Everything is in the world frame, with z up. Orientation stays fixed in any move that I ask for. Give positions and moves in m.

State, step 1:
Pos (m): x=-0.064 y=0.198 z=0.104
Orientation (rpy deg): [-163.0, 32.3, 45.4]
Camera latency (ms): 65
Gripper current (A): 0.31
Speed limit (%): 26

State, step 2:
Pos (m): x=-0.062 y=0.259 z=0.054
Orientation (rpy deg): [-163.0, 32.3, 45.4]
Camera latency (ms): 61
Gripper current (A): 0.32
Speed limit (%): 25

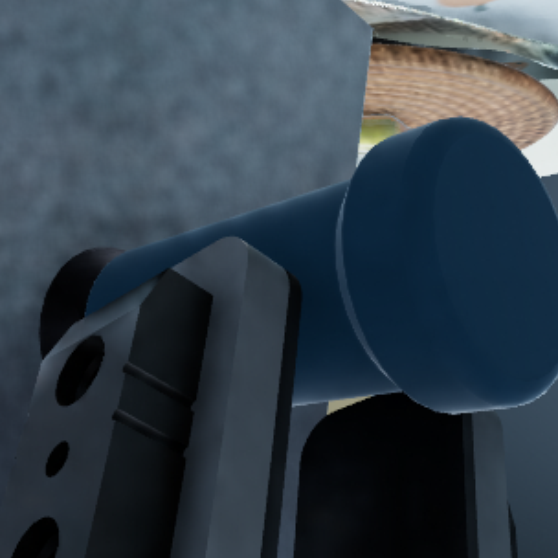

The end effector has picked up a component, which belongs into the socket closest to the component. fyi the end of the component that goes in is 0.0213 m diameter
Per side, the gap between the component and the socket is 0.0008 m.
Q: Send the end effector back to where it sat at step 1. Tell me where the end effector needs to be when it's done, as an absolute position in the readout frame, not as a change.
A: x=-0.064 y=0.198 z=0.104
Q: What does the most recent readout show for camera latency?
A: 61 ms
